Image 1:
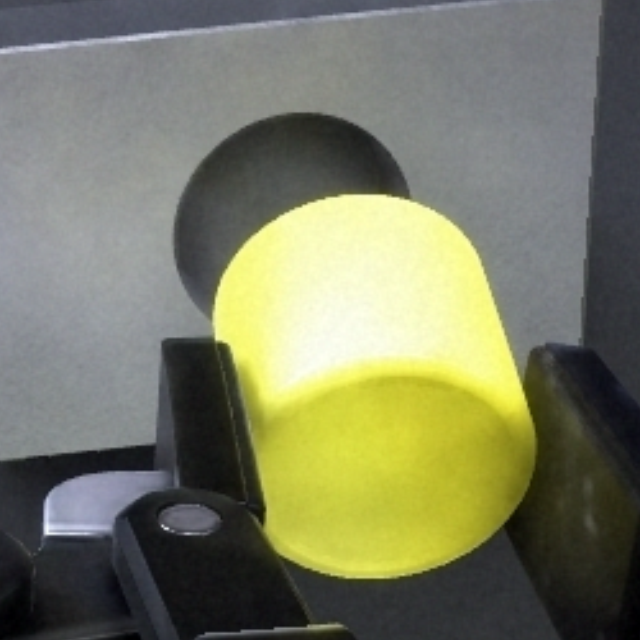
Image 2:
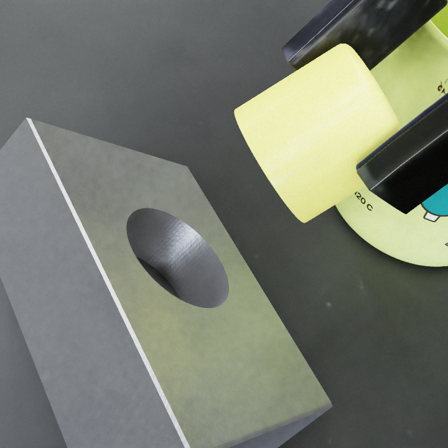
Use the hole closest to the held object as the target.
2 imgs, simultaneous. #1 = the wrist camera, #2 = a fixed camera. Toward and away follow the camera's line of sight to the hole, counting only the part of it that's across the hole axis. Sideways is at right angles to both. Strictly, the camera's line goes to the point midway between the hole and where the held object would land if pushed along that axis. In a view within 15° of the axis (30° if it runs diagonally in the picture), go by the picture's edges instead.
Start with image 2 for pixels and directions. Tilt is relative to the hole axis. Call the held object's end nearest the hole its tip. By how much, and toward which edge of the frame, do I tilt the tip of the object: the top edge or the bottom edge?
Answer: 12° toward the bottom edge
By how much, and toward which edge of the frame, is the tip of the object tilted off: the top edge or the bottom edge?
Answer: 12° toward the top edge
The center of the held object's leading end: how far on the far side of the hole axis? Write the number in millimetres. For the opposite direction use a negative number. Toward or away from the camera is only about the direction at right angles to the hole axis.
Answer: -2
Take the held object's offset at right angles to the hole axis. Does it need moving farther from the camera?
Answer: Yes.
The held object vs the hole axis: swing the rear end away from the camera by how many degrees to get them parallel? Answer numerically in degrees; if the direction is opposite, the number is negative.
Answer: -9
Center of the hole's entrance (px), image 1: (293, 232)
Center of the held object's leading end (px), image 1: (348, 310)
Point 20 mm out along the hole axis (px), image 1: (326, 282)
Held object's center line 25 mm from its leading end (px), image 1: (379, 450)
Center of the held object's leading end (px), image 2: (270, 166)
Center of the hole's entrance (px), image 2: (180, 256)
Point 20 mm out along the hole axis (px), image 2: (233, 205)
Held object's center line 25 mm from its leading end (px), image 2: (363, 109)
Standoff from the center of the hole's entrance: 34 mm
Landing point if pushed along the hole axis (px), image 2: (177, 257)
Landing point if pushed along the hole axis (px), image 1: (288, 221)
